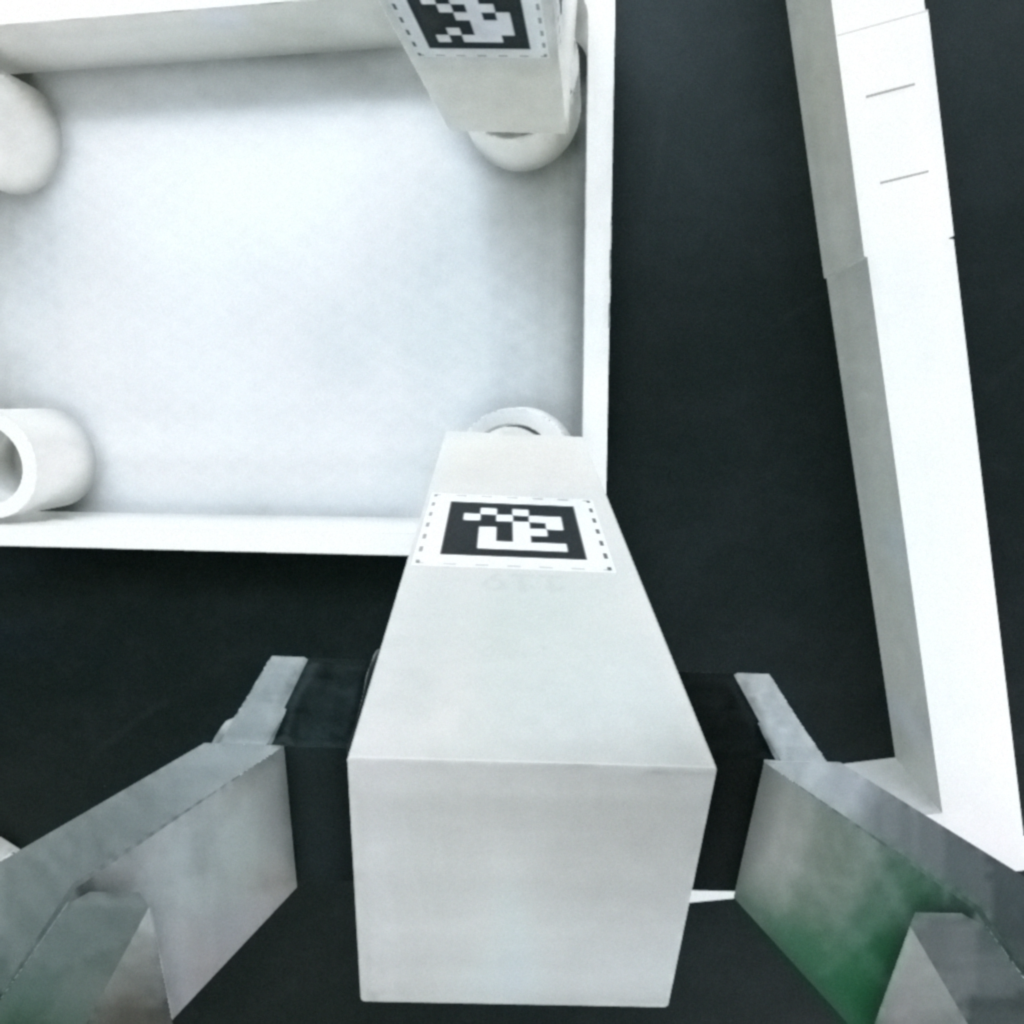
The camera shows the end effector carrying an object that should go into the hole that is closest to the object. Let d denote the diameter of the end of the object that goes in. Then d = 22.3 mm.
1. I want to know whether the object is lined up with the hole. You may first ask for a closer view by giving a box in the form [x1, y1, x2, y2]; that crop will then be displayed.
[340, 360, 630, 650]
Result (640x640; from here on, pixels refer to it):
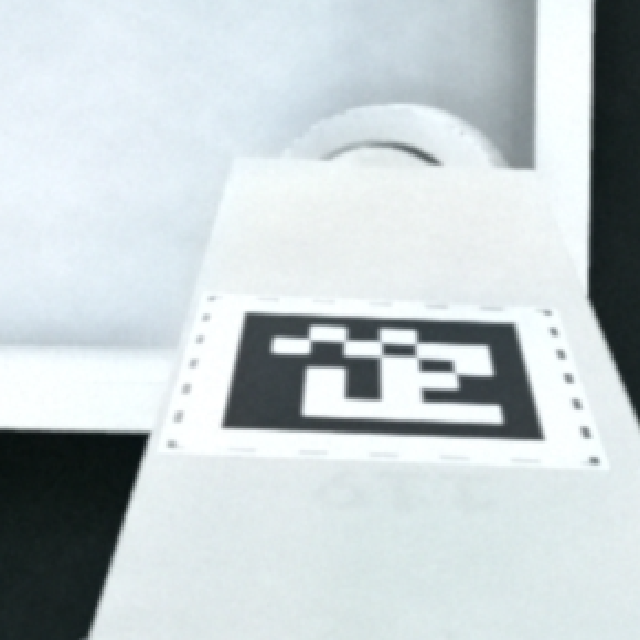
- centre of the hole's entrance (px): (379, 239)
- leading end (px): (376, 227)
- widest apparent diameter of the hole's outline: 198 px
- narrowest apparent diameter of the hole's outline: 193 px
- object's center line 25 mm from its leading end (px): (378, 301)
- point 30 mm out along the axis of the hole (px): (344, 268)
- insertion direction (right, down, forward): [0.12, -0.16, 0.98]
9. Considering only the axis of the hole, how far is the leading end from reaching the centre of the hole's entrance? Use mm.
Unclear from nearly end-on: about 0 to 15 mm. A side view would help.
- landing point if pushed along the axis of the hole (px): (382, 223)
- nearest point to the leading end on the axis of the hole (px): (373, 244)
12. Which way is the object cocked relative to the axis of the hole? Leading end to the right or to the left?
left
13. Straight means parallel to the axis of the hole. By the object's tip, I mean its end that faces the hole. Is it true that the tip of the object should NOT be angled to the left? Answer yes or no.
yes
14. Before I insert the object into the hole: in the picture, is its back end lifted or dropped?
Dropped
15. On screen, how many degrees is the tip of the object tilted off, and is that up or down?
13°, up
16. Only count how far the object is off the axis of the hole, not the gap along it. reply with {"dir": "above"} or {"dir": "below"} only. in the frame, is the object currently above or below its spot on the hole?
{"dir": "above"}
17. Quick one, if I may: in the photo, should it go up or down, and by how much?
Down, 2.0 mm
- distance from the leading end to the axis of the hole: 2.0 mm
